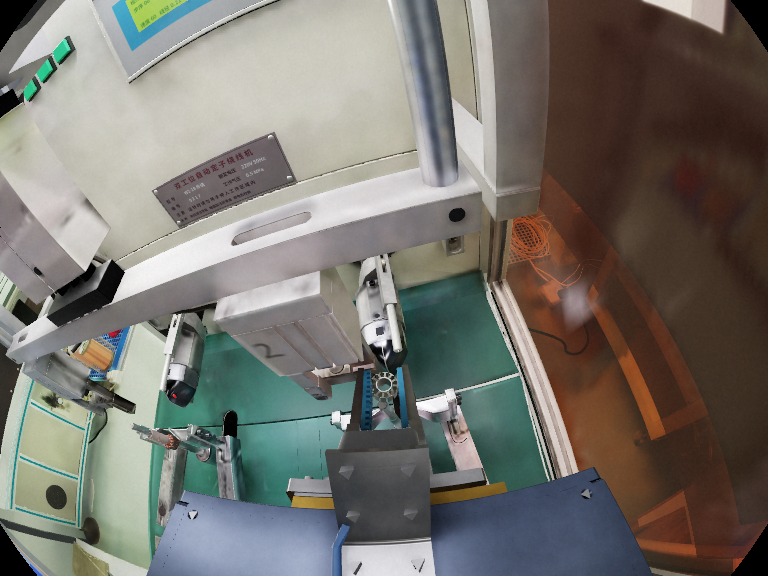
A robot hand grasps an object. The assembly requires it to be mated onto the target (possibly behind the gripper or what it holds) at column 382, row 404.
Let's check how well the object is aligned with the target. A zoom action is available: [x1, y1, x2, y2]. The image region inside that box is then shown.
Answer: [340, 360, 440, 460]
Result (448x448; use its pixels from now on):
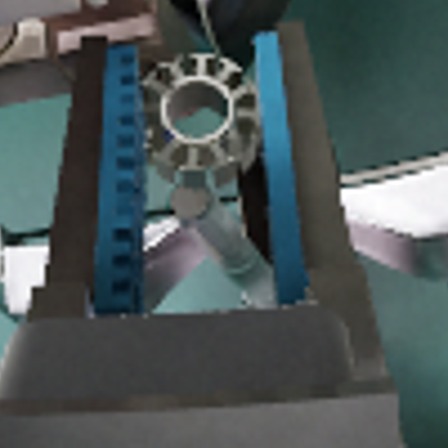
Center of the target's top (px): (189, 199)
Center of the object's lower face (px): (200, 135)
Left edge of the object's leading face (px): (139, 135)
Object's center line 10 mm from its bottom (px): (197, 112)
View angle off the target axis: 20 degrees
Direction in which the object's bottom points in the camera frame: [0.04, 0.61, 0.79]
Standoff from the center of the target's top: 15.8 mm
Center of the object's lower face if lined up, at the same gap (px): (165, 171)
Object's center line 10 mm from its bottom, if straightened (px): (185, 113)
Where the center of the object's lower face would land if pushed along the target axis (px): (221, 166)
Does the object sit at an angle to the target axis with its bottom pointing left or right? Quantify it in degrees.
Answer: Left, 10 degrees
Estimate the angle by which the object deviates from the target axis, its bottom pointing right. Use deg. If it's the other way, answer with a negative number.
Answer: -10
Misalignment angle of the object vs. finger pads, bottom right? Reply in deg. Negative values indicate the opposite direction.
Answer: -1
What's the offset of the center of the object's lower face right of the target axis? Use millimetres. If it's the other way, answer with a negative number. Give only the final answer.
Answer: 5.1
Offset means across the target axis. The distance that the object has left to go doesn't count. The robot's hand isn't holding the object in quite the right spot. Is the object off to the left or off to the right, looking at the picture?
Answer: It's off to the right.
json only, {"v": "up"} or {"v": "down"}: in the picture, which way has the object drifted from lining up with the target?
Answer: {"v": "up"}
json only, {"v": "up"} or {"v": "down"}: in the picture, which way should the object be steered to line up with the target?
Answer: {"v": "down"}
